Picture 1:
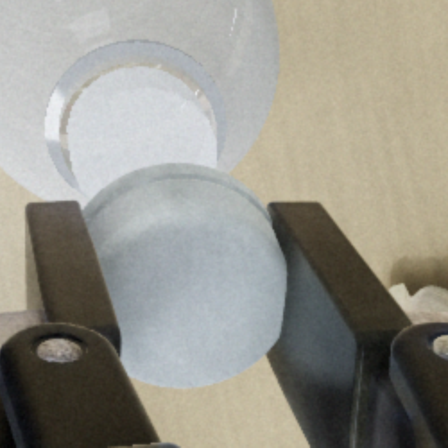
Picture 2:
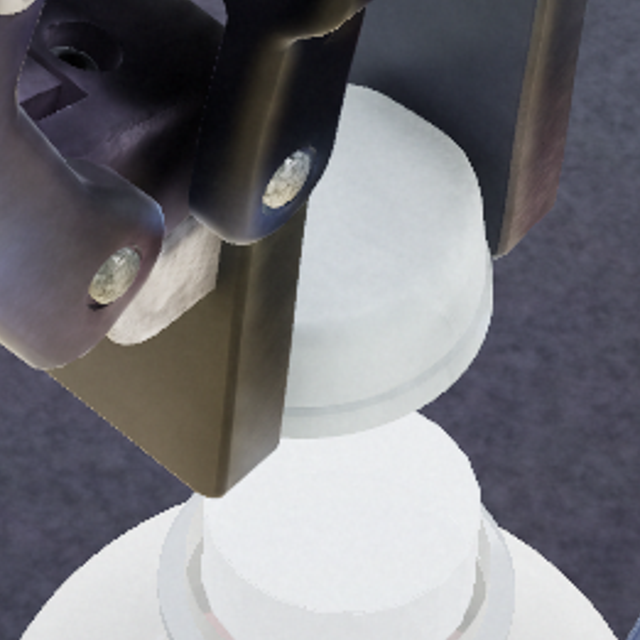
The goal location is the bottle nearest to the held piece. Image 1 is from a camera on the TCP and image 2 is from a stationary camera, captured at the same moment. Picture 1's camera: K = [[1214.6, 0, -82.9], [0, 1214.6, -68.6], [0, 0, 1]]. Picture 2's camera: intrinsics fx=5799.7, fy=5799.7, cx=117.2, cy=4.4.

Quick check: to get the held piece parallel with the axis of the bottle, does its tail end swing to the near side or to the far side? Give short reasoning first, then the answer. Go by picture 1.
If it were straight, the held piece would be seen about 30° from end-on
It's seen about 35° from end-on
Its tail end leans 35 - 30 = 5° to the far side, so its leading end points to the near side
Final answer: near side

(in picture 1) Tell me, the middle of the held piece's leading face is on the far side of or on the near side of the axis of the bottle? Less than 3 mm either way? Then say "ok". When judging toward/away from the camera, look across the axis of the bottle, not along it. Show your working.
Picture 1: leading end at (171, 253), bottle at (144, 156)
Picture 2: leading end at (310, 301), bottle at (342, 500)
Let g be the gap along the axis, d the offset away from picture 1's camera, and s the offset to the right in picture 1
s ≈ -0.3 mm
In picture 1 it looks 13.3 mm out along the axis: 0.43 g + 0.9 d = 13.3
In picture 2 it looks 15.1 mm out along the axis: 0.61 g + 0.29 d - 0.74 s = 15.1
Solving: g = 22.5 mm, d = 4.0 mm
Final answer: far side

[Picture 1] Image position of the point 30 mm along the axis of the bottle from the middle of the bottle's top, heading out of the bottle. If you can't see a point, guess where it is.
(174, 255)

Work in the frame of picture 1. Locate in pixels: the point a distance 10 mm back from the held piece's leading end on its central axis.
(185, 298)

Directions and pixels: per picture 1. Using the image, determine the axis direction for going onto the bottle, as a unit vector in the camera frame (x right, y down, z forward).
[0.05, -0.25, 0.97]

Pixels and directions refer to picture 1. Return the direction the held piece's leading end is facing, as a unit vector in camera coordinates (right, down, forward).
[0.02, -0.33, 0.94]

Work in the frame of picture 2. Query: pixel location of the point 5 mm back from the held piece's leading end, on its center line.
(307, 258)

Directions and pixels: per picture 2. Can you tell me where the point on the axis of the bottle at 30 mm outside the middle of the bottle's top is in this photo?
(358, 260)

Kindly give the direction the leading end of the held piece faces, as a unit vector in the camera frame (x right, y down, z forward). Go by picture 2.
[0.07, 0.70, 0.71]

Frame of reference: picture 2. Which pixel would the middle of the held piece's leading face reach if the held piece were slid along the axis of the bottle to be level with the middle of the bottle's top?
(299, 480)

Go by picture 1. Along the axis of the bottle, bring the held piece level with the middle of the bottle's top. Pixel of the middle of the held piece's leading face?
(149, 179)

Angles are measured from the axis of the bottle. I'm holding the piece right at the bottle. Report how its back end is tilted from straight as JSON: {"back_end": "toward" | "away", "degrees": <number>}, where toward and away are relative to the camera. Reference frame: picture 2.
{"back_end": "away", "degrees": 2}

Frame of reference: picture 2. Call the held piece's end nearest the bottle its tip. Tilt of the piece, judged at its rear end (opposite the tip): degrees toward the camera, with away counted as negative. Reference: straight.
-2°
